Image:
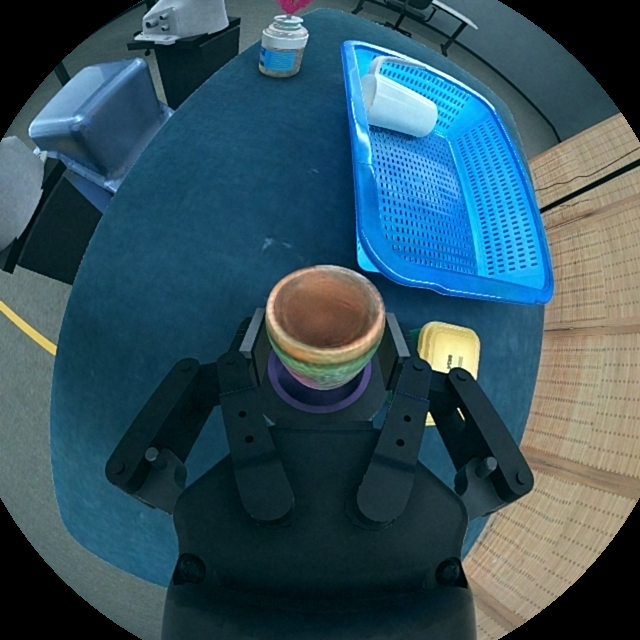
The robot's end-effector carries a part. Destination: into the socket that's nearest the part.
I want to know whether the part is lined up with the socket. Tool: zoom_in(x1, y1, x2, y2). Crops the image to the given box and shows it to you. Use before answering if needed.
zoom_in(190, 250, 380, 440)
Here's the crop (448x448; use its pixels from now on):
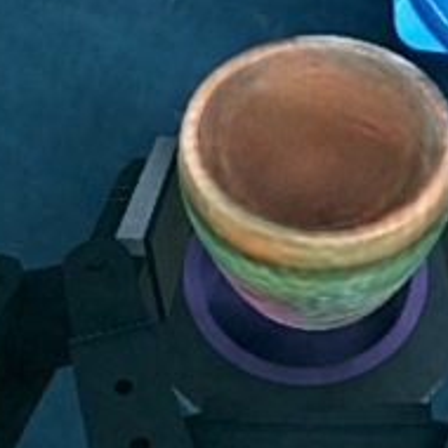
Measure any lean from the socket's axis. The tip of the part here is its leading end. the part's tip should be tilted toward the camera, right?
no
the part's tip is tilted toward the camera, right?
yes
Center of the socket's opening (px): (305, 265)
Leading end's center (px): (315, 255)
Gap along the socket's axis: 7.2 mm
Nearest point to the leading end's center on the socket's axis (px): (306, 253)
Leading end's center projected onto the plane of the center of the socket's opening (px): (314, 266)
